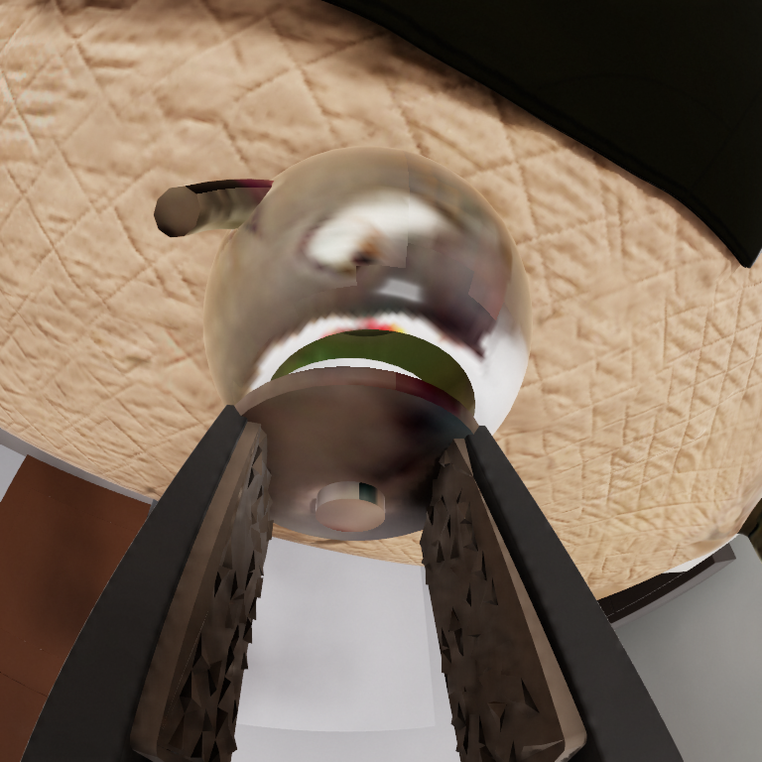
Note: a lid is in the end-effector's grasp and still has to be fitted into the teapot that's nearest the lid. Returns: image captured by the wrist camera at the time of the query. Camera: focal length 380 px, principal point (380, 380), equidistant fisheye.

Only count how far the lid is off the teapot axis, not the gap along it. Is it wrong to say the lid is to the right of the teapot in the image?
Yes
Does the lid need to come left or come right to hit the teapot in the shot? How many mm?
Right, 3.2 mm
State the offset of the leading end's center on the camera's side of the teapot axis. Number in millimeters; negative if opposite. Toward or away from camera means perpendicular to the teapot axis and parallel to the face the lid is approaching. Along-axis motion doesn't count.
-1.9
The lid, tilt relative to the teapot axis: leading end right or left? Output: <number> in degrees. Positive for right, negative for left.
1
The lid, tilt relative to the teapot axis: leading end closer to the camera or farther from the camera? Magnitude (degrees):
1° closer
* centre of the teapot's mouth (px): (370, 420)
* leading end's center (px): (352, 434)
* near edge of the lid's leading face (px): (351, 358)
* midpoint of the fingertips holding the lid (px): (351, 489)
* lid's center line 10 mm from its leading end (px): (351, 478)
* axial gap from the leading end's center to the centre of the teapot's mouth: 1.6 mm
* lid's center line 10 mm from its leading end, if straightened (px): (352, 477)
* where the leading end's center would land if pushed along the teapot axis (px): (353, 427)
